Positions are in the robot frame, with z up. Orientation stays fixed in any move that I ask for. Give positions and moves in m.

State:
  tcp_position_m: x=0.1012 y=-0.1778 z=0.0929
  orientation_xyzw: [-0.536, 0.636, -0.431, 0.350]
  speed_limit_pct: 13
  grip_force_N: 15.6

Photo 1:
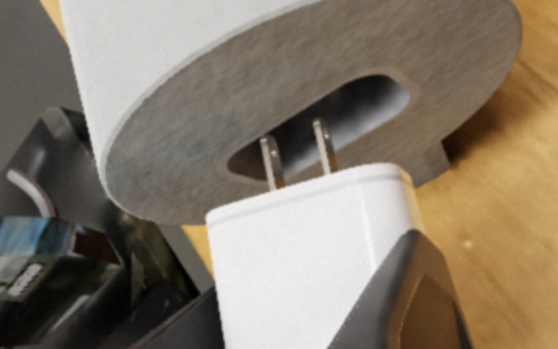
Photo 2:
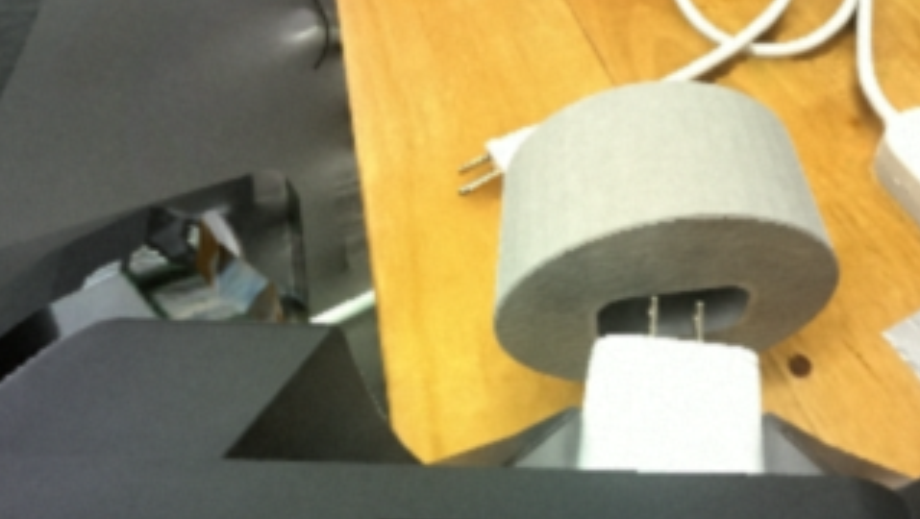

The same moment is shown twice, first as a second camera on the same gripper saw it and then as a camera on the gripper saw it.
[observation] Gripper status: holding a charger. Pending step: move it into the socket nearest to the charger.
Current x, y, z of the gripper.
x=0.1012 y=-0.1778 z=0.0929
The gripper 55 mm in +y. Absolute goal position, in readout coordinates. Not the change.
x=0.1012 y=-0.1228 z=0.0929
